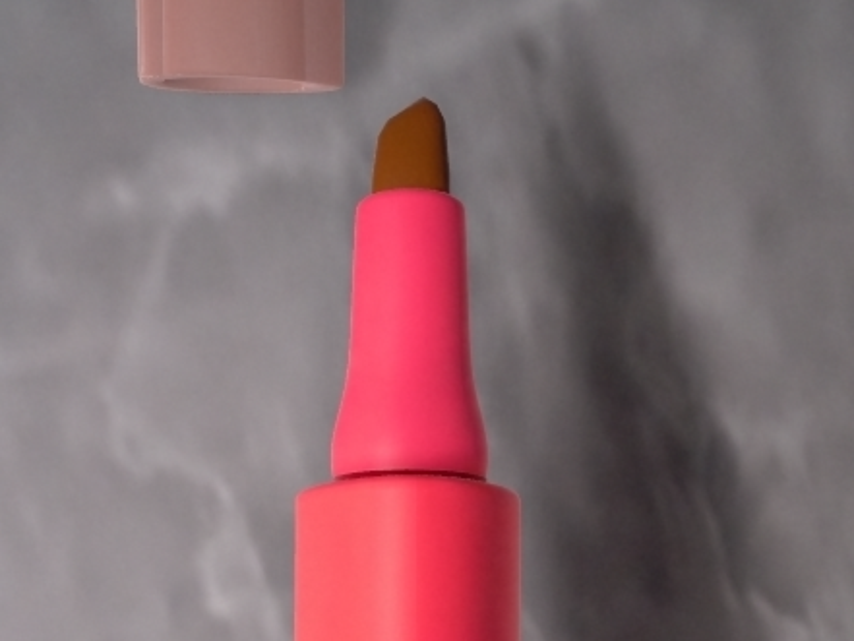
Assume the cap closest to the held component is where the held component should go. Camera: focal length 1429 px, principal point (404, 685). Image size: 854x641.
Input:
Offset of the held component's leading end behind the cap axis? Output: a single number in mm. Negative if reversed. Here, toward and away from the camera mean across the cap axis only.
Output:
-14.3

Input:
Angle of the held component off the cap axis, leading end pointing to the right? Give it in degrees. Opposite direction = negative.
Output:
0

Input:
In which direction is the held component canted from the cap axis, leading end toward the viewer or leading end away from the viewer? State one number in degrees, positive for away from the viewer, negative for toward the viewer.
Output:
18

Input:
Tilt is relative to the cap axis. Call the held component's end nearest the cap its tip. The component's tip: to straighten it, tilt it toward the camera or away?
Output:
Toward, by 18°.

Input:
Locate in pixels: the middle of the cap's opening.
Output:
(235, 84)

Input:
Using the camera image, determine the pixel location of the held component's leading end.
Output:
(417, 98)

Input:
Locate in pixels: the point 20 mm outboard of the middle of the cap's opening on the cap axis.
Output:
(239, 354)

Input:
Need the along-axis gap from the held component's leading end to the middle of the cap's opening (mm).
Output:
1.7 mm

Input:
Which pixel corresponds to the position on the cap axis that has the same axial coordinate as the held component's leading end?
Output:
(235, 109)
